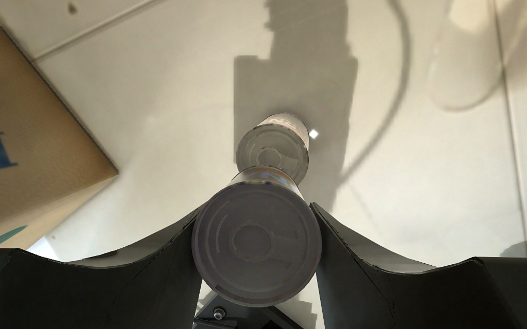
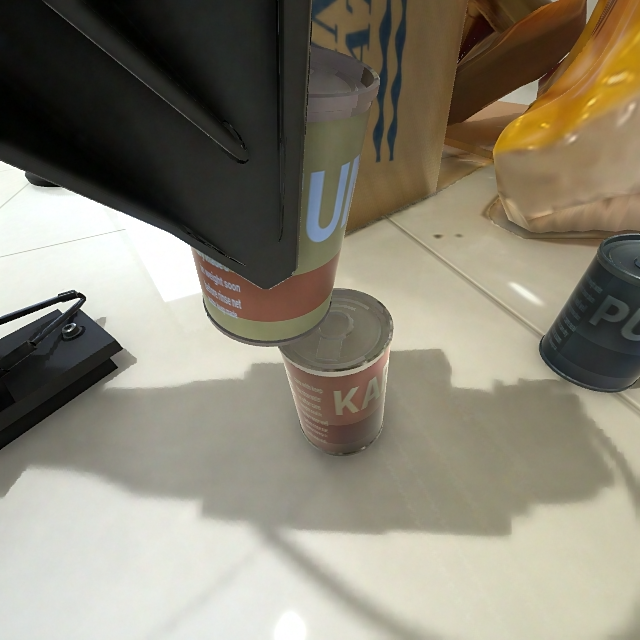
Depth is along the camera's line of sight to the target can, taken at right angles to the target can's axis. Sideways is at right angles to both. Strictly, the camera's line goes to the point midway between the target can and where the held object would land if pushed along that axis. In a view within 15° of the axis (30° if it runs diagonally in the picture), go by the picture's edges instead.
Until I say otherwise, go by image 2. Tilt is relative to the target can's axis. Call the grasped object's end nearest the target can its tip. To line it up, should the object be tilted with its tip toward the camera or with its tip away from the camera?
Tilt it 9.3° with its tip toward the camera.
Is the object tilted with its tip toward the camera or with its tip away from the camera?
It's tilted 9.3° with its tip away from the camera.
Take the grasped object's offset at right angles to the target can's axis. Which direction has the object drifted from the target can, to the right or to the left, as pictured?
It has drifted to the left.
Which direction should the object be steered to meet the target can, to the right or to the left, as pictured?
It should be steered to the right.
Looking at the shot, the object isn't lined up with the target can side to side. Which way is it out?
Left
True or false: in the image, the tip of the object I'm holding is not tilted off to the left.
False
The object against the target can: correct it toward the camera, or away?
toward the camera
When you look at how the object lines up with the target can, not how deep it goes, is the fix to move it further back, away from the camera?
No
